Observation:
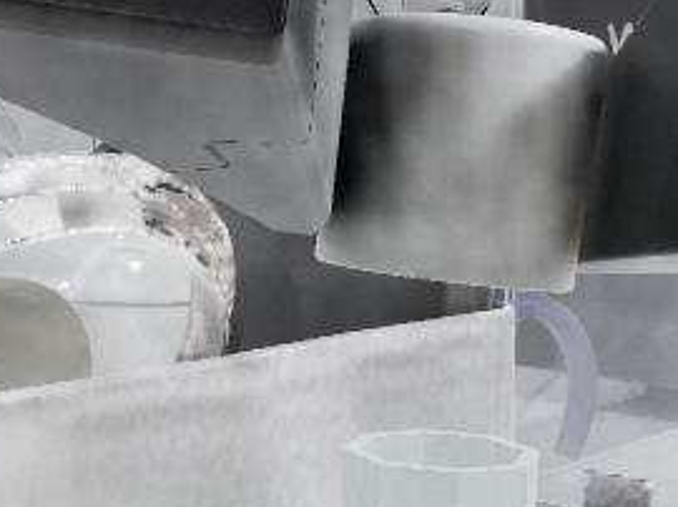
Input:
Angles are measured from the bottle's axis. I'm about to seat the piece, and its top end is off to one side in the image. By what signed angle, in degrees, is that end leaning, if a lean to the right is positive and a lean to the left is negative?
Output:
5.6°
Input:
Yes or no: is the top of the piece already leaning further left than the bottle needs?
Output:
no
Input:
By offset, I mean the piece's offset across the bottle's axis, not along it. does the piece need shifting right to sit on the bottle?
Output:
yes
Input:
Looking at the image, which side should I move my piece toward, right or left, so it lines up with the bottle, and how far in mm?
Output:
Right, 1 mm
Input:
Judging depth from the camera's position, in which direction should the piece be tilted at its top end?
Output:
Toward the camera's position
